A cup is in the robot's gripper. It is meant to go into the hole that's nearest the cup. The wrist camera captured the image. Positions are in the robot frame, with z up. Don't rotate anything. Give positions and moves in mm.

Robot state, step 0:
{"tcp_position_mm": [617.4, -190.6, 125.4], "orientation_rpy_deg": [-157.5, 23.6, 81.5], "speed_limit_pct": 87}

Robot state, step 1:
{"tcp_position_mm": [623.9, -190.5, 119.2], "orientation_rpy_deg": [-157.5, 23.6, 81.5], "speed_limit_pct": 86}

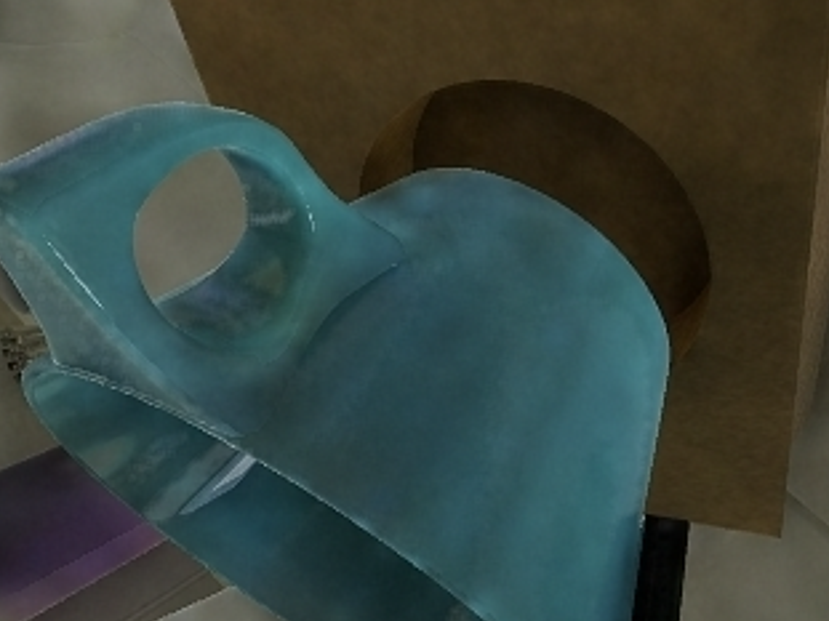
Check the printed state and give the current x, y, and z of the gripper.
[623.9, -190.5, 119.2]
